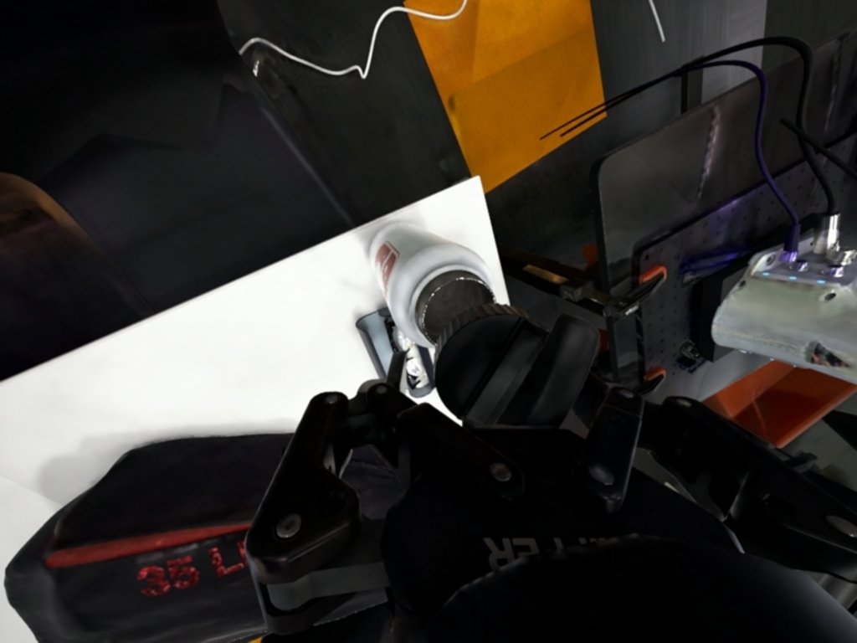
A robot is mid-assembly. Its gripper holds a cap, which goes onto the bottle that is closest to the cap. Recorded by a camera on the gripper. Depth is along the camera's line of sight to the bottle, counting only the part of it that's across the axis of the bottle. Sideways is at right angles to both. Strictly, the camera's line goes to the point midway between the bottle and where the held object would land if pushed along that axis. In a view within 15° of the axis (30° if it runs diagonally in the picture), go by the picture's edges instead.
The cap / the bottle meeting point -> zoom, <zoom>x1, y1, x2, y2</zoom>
<zoom>350, 160, 640, 450</zoom>
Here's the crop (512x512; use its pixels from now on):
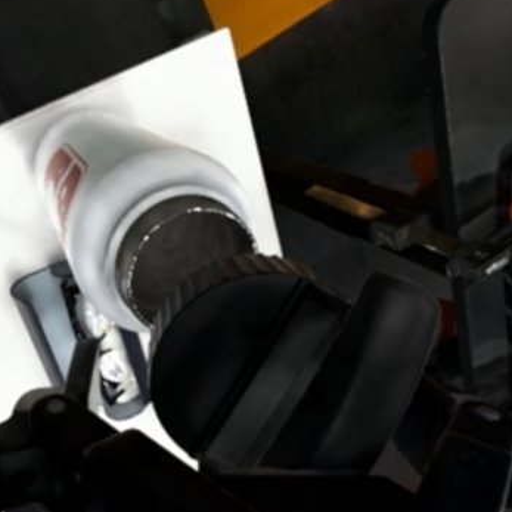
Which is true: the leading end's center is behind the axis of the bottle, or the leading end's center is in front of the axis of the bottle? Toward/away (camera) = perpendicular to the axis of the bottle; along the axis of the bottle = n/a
behind
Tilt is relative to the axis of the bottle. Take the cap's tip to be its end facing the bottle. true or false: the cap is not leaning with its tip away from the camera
false
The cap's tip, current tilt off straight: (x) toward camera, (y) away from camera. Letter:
y
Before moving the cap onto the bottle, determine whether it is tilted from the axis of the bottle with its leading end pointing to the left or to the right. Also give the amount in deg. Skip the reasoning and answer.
right, 8 degrees
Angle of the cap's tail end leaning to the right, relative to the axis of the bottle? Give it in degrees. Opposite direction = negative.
-8
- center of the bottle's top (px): x=195, y=276
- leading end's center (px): x=246, y=348
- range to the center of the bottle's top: 19.8 cm
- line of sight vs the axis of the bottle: 32 degrees
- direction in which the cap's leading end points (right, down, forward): [0.00, -0.32, 0.95]
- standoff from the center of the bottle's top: 39.7 mm
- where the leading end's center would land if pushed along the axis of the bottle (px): x=202, y=298
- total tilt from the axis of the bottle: 16 degrees
